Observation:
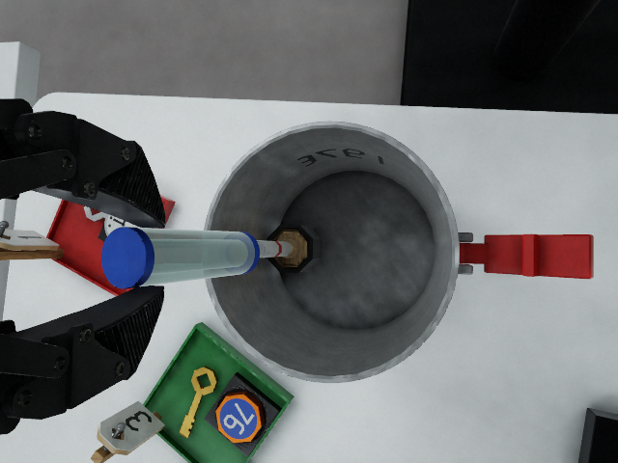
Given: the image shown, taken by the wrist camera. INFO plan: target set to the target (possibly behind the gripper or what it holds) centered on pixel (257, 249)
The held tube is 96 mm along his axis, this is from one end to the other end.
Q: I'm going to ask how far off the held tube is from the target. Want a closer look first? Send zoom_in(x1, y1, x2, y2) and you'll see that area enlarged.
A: zoom_in(200, 200, 300, 300)
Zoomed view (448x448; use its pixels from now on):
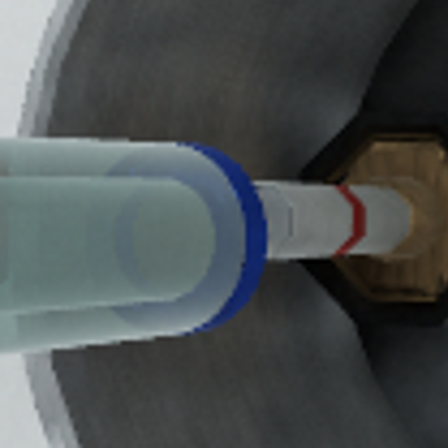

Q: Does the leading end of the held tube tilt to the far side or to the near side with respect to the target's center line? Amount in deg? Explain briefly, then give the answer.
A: If it were straight, the held tube would be seen about 22° from end-on
It's seen about 33° from end-on
Its rear end leans 33 - 22 = 11° to the far side, so its leading end points to the near side
Answer: Near side, 11 degrees

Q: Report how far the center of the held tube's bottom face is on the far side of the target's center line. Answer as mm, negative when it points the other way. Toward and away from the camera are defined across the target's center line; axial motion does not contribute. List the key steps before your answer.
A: Leading end at (186, 237), target at (257, 220)
Gap along the axis ≈ 14.2 mm
Pushed straight on, it lands at (221, 236)
Its miss has a component of 35.7 px to the far side
Scale that way ≈ 6.11 px/mm
Offset = 35.7 / 6.11 = 5.8 mm
Answer: 5.8
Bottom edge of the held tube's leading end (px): (188, 333)
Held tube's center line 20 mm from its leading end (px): (105, 241)
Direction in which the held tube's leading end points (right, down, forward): [0.41, 0.02, 0.91]
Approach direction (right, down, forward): [0.23, 0.04, 0.97]
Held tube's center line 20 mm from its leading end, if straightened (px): (131, 239)
